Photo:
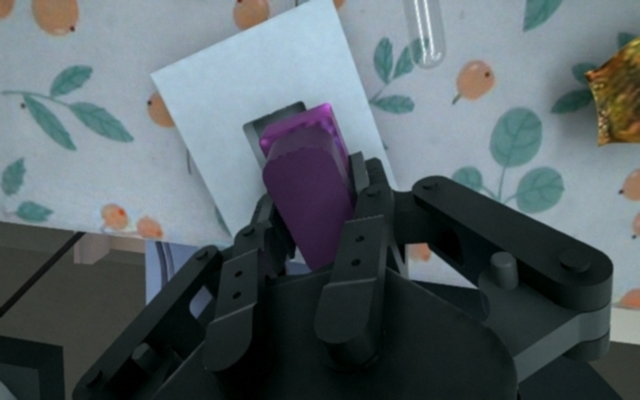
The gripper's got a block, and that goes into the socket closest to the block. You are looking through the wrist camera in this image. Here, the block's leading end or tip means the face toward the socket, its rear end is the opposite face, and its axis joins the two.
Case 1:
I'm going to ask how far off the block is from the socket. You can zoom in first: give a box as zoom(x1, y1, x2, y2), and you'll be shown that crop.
zoom(180, 40, 460, 320)
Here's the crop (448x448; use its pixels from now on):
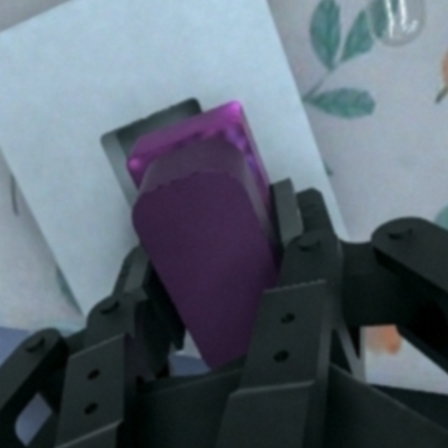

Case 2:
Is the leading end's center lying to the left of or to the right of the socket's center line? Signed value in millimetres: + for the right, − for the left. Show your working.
Leading end at (225, 212), socket at (186, 209)
Gap along the axis ≈ 14.5 mm
Pushed straight in, it lands at (227, 203)
Its miss has a component of 41.1 px to the right
Scale that way ≈ 2.96 px/mm
Offset = 41.1 / 2.96 = 13.9 mm
=> 13.9

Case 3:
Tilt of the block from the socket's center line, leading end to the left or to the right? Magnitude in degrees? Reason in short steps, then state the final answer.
Leading end at (225, 212)
30 mm back along its center line: (224, 262)
If it were straight, that would be at (222, 238)
The difference has a component of 1.5 px to the right
At about 3.81 px/mm, that's 1.5 / 3.81 = 0.4 mm
Its rear end leans asin(0.4 / 30) = 1° that way, so its leading end points to the left
=> left, 1°

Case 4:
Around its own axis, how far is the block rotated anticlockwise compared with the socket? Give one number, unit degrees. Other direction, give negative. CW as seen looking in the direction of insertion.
-1

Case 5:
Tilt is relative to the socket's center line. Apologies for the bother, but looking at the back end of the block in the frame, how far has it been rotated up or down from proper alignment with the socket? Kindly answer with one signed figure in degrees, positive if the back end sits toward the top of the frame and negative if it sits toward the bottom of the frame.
-14°

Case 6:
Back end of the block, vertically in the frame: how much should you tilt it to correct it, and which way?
14°, up

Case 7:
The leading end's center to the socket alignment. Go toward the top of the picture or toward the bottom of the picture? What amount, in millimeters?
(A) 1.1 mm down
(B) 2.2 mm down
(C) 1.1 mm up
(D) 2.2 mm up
B

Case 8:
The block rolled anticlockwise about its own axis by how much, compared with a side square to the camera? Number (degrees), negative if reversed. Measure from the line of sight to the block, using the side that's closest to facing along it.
23
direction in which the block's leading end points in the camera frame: [0.02, -0.51, 0.86]
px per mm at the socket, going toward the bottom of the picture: 2.9
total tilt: 14°
